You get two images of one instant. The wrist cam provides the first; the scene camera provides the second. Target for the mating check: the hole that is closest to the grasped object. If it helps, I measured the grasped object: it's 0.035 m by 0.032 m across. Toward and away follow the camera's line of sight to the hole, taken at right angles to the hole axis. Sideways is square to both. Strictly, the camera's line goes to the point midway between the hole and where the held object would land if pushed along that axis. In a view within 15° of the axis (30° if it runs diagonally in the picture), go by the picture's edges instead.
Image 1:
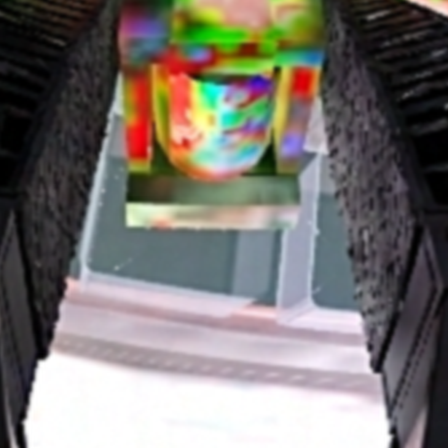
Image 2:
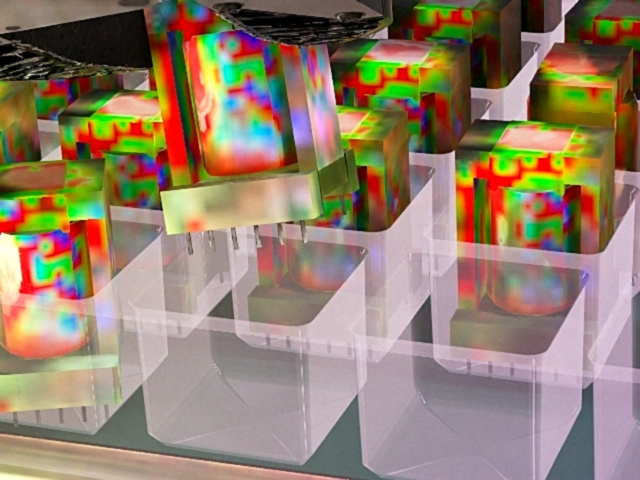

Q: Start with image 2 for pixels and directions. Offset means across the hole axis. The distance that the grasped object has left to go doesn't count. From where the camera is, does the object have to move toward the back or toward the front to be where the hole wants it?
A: front
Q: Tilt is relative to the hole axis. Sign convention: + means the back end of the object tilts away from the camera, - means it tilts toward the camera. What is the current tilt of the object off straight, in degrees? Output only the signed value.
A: +15
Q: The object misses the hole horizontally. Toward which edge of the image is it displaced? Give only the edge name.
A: right
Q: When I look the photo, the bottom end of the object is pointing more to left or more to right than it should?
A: right
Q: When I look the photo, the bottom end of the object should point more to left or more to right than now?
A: left
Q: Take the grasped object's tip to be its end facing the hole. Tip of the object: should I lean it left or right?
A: Left.
